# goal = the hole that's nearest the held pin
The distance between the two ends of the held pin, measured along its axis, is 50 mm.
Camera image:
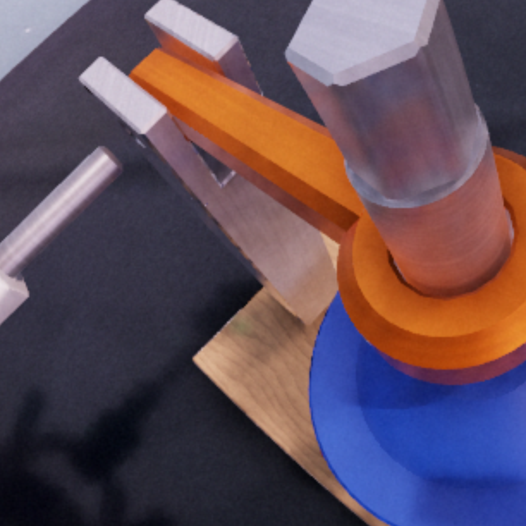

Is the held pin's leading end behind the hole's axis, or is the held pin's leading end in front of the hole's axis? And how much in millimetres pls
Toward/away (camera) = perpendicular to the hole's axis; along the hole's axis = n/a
Hard to tell from this view: probably between 19.0 mm in front and 2.0 mm behind. A closer look or another angle would help.
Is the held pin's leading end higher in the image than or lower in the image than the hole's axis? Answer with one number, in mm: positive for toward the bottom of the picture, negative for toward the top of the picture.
+0.6
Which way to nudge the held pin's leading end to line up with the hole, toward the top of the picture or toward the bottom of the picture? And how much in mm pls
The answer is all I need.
0.6 mm up
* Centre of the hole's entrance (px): (131, 133)
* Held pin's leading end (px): (114, 155)
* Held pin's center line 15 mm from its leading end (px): (53, 215)
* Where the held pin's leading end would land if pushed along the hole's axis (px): (134, 134)
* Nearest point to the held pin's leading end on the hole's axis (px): (111, 153)
